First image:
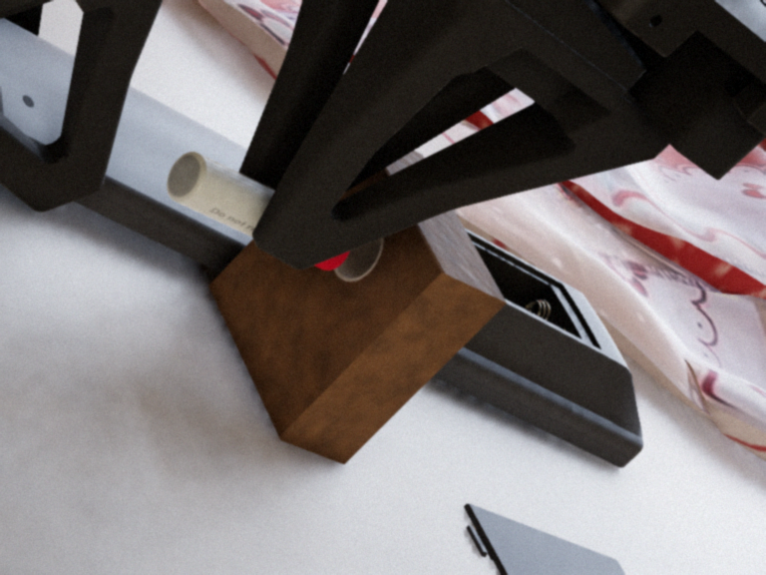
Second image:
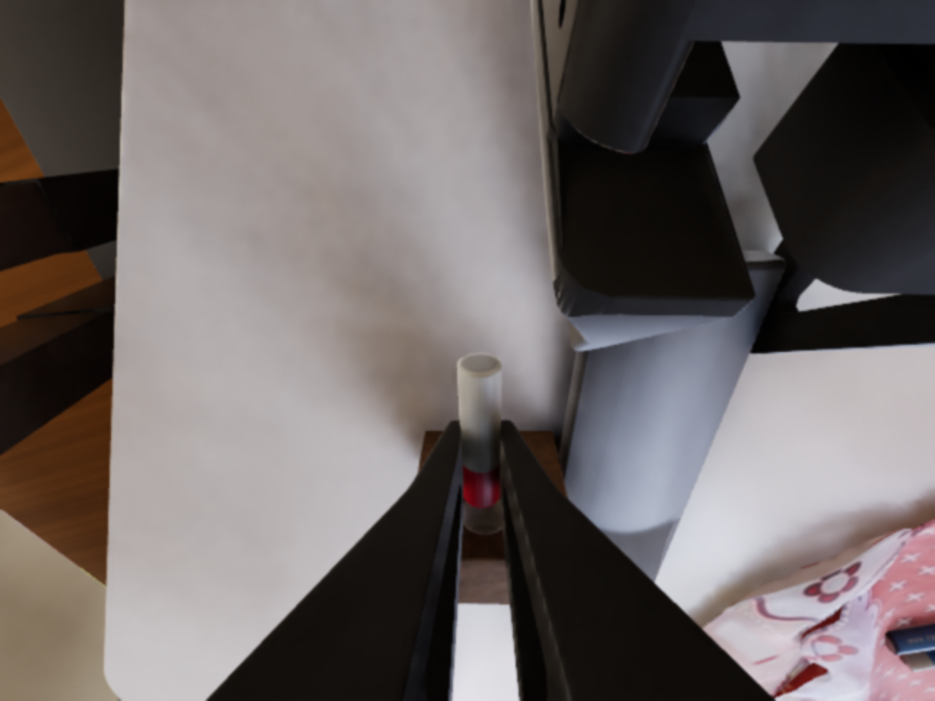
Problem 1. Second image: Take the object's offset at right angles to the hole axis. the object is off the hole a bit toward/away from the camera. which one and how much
away, 1.5 mm
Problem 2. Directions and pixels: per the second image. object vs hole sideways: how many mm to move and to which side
0.7 mm, right
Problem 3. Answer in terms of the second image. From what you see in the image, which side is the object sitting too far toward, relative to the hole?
The left
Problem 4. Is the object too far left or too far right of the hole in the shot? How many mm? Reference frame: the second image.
Left, 0.7 mm
